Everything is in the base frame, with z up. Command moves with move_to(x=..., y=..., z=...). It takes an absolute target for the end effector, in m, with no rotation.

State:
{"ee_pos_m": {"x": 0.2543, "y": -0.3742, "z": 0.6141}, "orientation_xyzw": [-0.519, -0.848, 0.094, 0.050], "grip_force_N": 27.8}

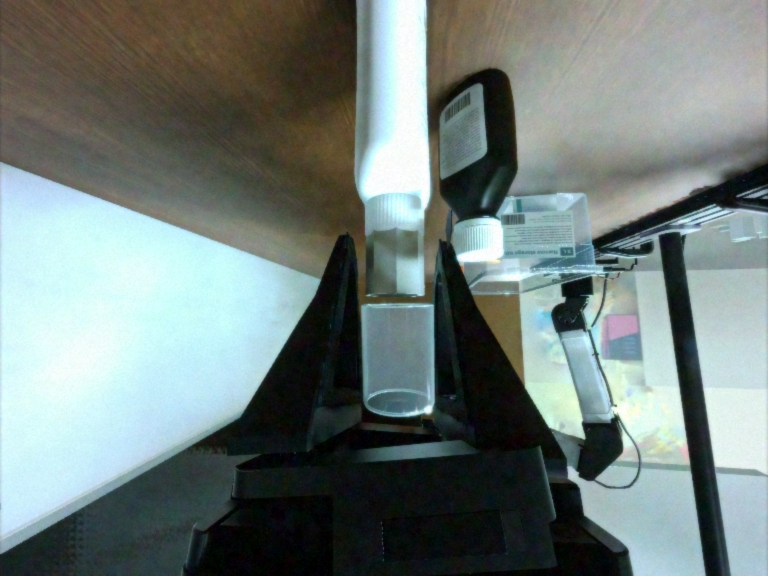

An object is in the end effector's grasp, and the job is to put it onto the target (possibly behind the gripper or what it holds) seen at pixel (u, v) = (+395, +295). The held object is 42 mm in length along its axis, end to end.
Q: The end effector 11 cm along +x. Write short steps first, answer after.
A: Now at {"x": 0.2543, "y": -0.3742, "z": 0.6141}
Move by {"x": 0.1100, "y": 0.0000, "z": 0.0000}
x: 0.2543 + 0.1100 = 0.3643
y: -0.3742 + 0.0000 = -0.3742
z: 0.6141 + 0.0000 = 0.6141
=> move_to(x=0.3643, y=-0.3742, z=0.6141)
